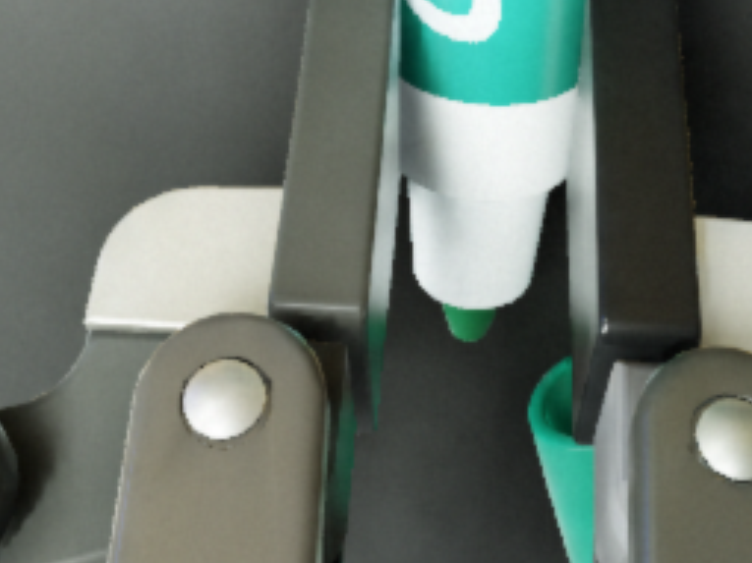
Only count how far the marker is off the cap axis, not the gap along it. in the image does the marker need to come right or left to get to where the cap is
right
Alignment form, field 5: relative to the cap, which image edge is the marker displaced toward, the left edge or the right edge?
Left edge
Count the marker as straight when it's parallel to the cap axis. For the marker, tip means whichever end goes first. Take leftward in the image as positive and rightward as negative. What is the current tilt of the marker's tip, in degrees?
22°
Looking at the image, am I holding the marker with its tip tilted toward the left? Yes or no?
Yes
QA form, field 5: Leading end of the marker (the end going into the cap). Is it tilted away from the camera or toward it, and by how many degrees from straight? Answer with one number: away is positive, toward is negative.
9°
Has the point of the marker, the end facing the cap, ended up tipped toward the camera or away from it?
Away from it
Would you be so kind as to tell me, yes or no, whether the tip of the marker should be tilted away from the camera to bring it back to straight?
No
